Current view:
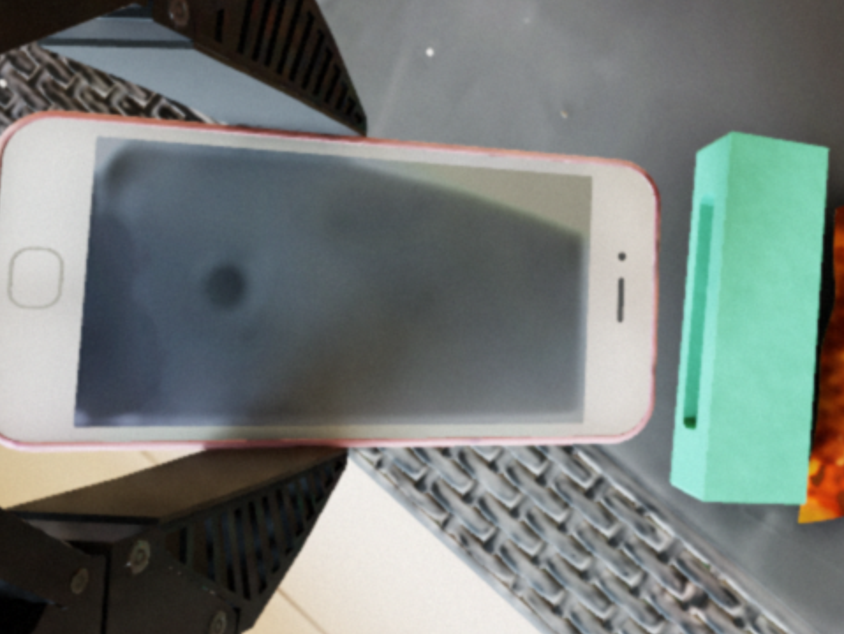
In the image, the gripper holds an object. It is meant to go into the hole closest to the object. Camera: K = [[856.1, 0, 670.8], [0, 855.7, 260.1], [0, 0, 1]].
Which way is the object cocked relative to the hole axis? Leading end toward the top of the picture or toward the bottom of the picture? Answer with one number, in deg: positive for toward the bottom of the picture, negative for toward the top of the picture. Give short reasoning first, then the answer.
Leading end at (654, 301)
50 mm back along its center line: (449, 294)
If it were straight, that would be at (450, 280)
The difference has a component of 13.5 px toward the bottom of the picture
At about 4.29 px/mm, that's 13.5 / 4.29 = 3.1 mm
Its tail end leans asin(3.1 / 50) = 4° that way, so its leading end points toward the top of the picture
Final answer: -4

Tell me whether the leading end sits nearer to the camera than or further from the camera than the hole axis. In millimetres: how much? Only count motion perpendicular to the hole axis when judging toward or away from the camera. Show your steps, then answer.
Leading end at (654, 301), hole at (698, 308)
Gap along the axis ≈ 23.7 mm
Pushed straight in, it lands at (741, 310)
Its miss has a component of 42.4 px nearer to the camera
Scale that way ≈ 1.31 px/mm
Offset = 42.4 / 1.31 = 32.4 mm
Final answer: Nearer, 32.4 mm

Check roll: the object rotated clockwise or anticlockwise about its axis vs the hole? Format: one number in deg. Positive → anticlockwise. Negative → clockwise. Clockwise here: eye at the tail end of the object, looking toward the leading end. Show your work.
Across its leading end, its midline runs from (650, 418) to (657, 187)
Matched to the hole, that would run from (651, 418) to (657, 187)
So it's rolled about 1° clockwise
Final answer: -1
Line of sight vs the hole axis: 70 deg
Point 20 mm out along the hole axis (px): (633, 302)
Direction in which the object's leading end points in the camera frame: [0.95, 0.05, 0.30]
